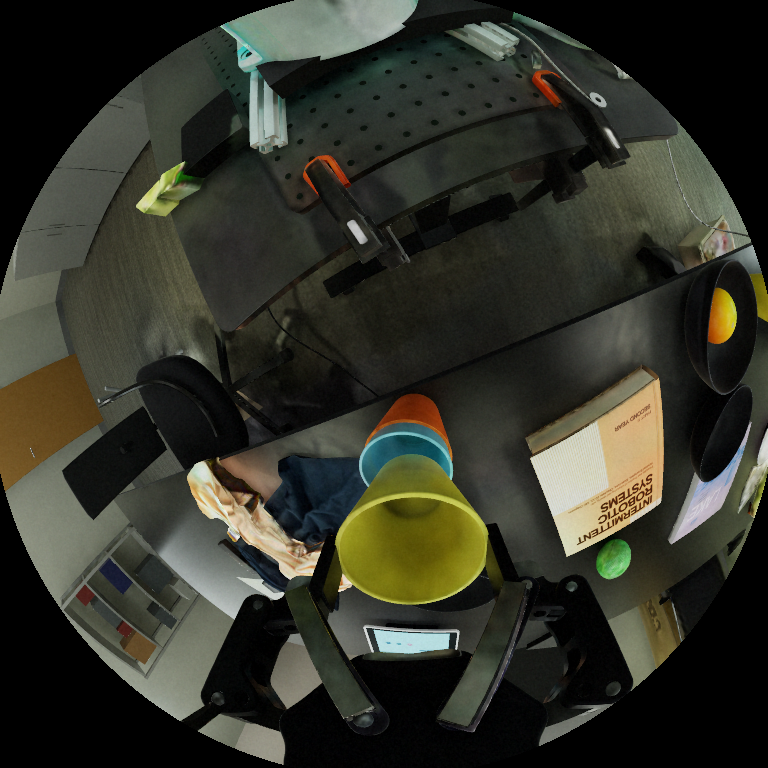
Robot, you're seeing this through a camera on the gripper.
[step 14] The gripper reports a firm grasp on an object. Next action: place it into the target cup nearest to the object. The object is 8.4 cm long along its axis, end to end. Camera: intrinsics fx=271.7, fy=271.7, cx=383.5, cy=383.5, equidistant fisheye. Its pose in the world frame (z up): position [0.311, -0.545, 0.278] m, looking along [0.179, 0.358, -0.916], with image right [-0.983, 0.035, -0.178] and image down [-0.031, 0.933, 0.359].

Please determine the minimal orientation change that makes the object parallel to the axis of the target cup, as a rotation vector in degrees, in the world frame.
[-16, 6, 0]
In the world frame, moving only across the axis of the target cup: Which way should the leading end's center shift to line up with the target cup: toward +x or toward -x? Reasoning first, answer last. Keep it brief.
Move to the right ≈ -6.7 mm, along [-0.99, 0.11, 0.00]
Move further from the camera ≈ 1.1 mm, along [0.11, 0.99, 0.00]
x: -6.7 × -0.99 + 1.1 × 0.11 = 6.8 mm
=> +x
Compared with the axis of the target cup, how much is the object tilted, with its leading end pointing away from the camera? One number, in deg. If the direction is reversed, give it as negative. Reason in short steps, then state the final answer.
If it were straight, the object would be seen about 43° from end-on
It's seen about 27° from end-on
Its back end leans 43 - 27 = 16° nearer to the camera, so its leading end points further from the camera
=> 16
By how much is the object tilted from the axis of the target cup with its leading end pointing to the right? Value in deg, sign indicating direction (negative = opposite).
-4
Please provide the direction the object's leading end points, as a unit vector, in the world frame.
[0.10, 0.27, -0.96]
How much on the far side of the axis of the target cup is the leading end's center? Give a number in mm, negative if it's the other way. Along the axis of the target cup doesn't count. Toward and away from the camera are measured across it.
-1.1
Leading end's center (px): [411, 486]
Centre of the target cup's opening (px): [405, 472]
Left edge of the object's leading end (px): [375, 481]
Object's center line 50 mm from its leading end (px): [412, 522]
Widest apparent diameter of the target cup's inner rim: 89 px
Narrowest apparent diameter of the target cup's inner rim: 67 px
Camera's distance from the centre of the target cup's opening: 22.8 cm
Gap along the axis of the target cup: 17.3 mm
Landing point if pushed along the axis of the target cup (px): [413, 472]
